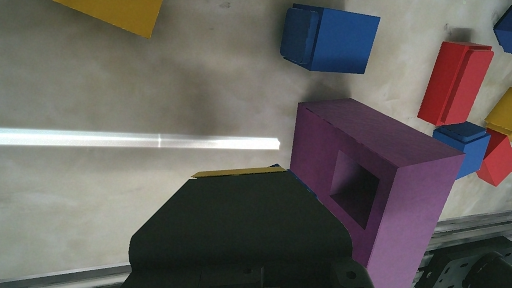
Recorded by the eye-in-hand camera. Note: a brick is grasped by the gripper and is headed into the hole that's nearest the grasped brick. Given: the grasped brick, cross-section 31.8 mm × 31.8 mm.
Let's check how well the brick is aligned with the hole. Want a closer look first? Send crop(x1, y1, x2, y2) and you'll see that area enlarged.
crop(290, 120, 430, 260)
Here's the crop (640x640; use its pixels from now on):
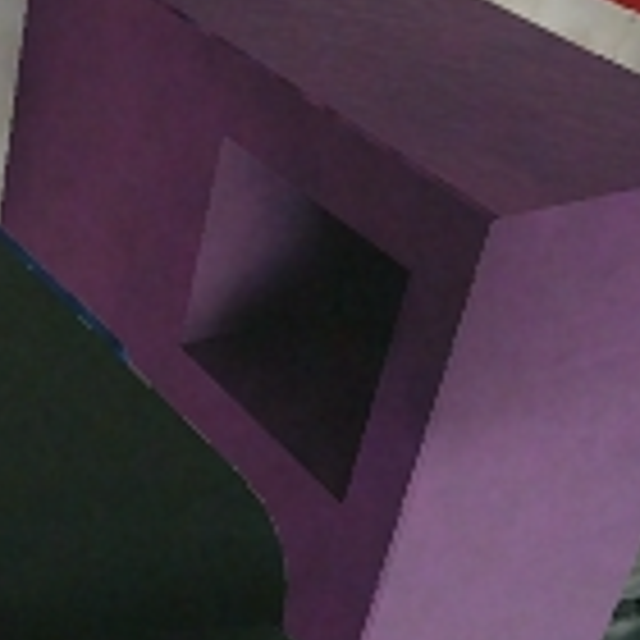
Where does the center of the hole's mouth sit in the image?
[281, 313]
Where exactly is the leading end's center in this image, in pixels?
[46, 364]
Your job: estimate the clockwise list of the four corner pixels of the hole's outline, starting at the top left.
[223, 134], [410, 271], [343, 506], [179, 346]
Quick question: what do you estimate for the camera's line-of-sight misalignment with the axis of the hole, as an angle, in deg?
52
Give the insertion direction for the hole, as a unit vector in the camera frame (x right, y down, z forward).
[0.92, -0.13, 0.38]
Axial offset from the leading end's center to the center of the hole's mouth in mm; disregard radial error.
30.2 mm
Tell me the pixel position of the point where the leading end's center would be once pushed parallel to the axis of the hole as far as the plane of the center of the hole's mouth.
[256, 317]
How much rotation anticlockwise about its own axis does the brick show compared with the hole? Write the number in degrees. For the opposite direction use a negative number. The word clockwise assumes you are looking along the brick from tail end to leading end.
-5
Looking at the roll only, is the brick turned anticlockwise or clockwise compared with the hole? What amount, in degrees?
5° clockwise
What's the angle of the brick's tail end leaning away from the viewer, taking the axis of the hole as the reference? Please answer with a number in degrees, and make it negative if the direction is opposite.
-1
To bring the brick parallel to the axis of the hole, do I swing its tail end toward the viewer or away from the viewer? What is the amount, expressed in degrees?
1° away
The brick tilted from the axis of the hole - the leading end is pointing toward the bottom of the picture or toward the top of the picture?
Up
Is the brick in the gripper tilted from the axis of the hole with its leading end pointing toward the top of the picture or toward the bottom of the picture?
Up
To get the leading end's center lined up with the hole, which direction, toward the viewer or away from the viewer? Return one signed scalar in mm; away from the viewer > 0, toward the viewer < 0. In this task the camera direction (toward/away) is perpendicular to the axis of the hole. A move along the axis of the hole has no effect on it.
-4.8
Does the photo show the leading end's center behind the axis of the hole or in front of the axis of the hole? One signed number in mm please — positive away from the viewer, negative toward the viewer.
+4.8
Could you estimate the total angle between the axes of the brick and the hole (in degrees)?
10
